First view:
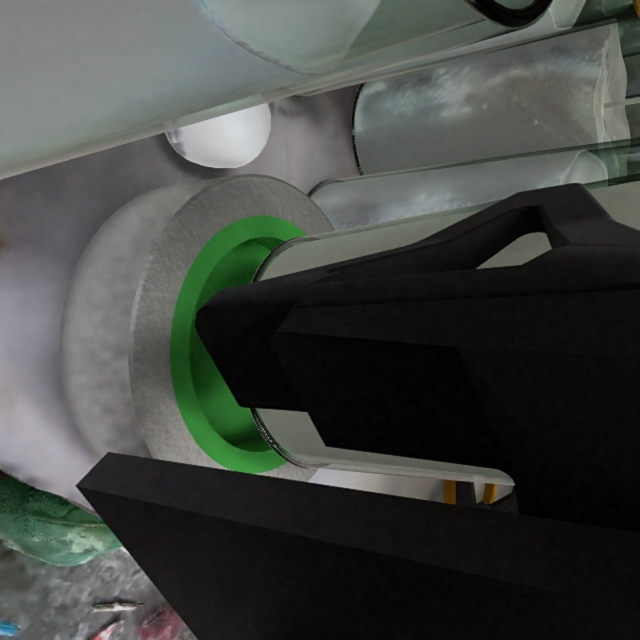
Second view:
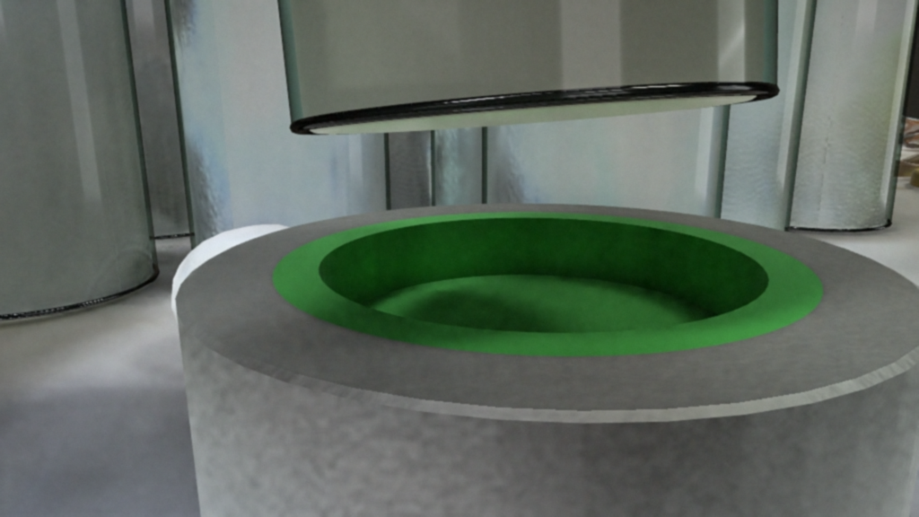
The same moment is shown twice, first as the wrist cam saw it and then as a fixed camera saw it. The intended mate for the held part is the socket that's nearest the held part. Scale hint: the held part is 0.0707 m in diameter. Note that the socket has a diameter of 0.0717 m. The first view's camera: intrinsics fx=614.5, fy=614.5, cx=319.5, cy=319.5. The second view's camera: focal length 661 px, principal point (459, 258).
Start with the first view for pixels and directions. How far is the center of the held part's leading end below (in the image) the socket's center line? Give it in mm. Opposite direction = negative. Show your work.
Leading end at (317, 351), socket at (270, 344)
Gap along the axis ≈ 23.1 mm
Pushed straight in, it lands at (261, 347)
Its miss has a component of 3.7 px down in the image
Scale that way ≈ 3.0 px/mm
Offset = 3.7 / 3.0 = 1.2 mm
Answer: 1.2

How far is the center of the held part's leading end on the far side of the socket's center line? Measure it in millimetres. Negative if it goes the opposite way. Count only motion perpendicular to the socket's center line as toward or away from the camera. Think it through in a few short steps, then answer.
The first view: leading end at (317, 351), socket at (270, 344)
The second view: leading end at (525, 119), socket at (535, 257)
Let g be the gap along the axis, d the offset away from the first view's camera, and s the offset downward in the first view
s ≈ 1.2 mm
In the first view it looks 14.3 mm out along the axis: 0.75 g + 0.66 d = 14.3
In the second view it looks 21.3 mm out along the axis: 0.97 g + 0.19 d - 0.16 s = 21.3
Solving: g = 23.0 mm, d = -4.5 mm
Answer: -4.5

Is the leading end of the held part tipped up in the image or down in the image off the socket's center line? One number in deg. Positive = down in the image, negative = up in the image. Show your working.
Leading end at (317, 351)
10 mm back along its center line: (344, 349)
If it were straight, that would be at (344, 353)
The difference has a component of 3.3 px up in the image
At about 3.35 px/mm, that's 3.3 / 3.35 = 1.0 mm
Its rear end leans asin(1.0 / 10) = 6° that way, so its leading end points down in the image
Answer: 6
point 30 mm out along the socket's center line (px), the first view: (344, 349)
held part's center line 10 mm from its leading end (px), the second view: (521, 52)
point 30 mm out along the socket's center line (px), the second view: (539, 73)
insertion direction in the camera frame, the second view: [0.01, 0.97, 0.25]
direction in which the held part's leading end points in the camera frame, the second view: [0.07, 0.98, 0.17]
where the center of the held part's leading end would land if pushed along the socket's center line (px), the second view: (522, 263)

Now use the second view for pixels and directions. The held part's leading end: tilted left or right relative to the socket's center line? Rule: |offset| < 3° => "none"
right

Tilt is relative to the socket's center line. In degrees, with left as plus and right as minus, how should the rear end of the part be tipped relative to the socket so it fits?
-4°
